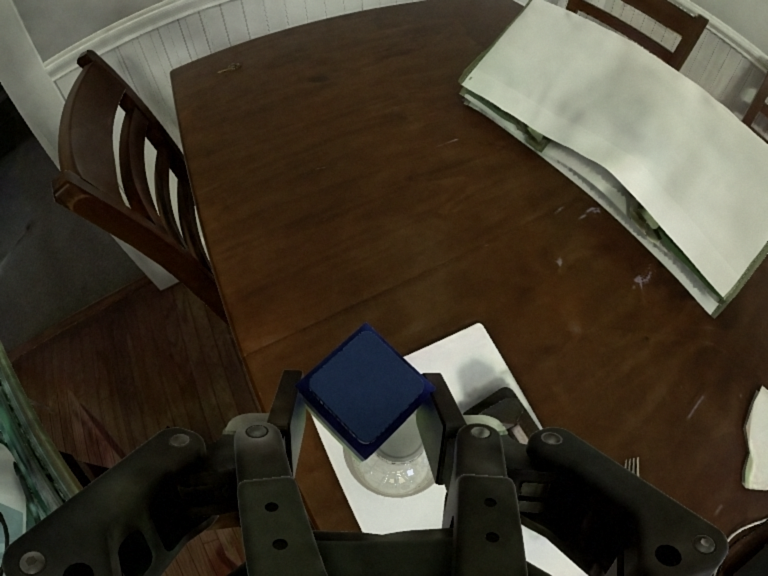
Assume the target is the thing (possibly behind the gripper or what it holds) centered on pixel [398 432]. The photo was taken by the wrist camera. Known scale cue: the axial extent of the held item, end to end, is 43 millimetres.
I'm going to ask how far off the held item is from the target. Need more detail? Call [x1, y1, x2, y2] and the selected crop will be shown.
[210, 260, 440, 490]
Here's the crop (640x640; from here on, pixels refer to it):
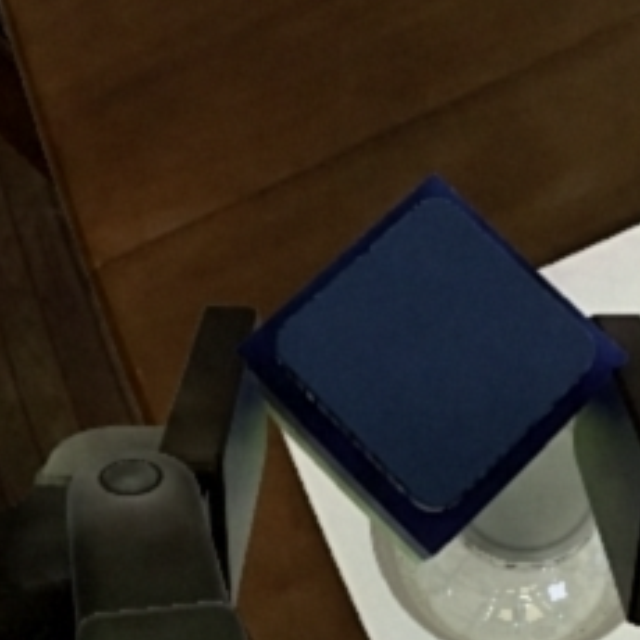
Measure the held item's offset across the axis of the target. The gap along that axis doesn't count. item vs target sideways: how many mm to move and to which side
16.0 mm, right
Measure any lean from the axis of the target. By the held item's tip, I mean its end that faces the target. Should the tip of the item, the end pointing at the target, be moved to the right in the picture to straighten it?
Yes
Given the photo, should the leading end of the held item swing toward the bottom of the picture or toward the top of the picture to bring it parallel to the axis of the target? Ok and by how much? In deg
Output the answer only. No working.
2° down
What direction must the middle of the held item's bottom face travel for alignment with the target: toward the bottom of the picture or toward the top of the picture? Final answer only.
Down
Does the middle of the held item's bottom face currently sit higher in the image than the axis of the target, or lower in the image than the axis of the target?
Higher
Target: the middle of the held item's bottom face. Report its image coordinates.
[417, 412]
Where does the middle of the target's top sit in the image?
[525, 480]
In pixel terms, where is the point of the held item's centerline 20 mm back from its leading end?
[424, 387]
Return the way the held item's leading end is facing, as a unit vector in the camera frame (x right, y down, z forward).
[-0.10, 0.45, 0.88]
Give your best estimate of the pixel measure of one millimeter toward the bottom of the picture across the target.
5.9
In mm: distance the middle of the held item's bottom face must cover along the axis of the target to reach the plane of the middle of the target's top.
Can't tell exactly from nearly end-on: probably 20 to 39 mm. A side view would settle it.
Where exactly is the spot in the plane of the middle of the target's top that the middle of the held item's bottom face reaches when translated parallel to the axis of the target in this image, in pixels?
[428, 443]
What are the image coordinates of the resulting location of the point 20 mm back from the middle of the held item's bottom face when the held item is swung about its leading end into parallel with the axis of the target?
[406, 381]
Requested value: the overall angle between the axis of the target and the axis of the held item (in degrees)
7
